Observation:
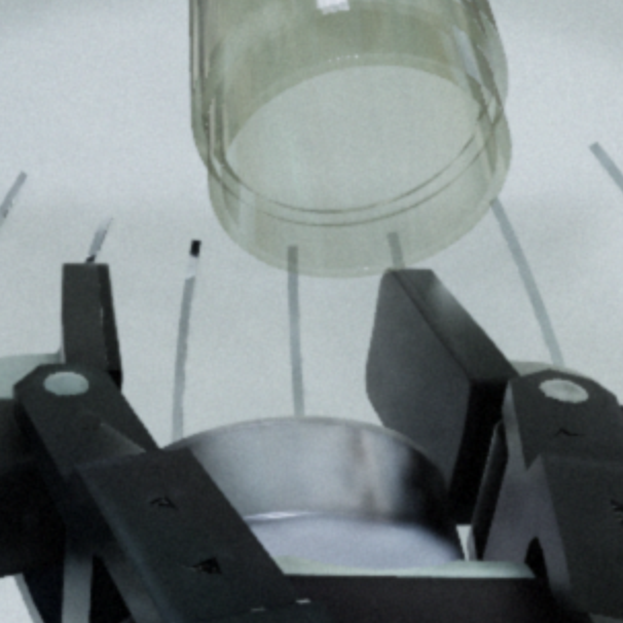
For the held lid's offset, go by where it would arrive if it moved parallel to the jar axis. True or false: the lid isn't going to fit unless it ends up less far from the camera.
True

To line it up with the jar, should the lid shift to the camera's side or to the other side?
the camera's side

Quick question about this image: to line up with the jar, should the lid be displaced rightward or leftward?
It should be displaced rightward.

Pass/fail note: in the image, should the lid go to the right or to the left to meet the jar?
To the right

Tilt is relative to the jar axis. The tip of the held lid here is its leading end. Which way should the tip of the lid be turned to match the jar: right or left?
Right

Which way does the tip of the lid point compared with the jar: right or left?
Left

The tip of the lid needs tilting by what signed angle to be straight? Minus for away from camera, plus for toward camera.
-3°

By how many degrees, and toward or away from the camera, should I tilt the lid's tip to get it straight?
3 degrees, away from the camera.
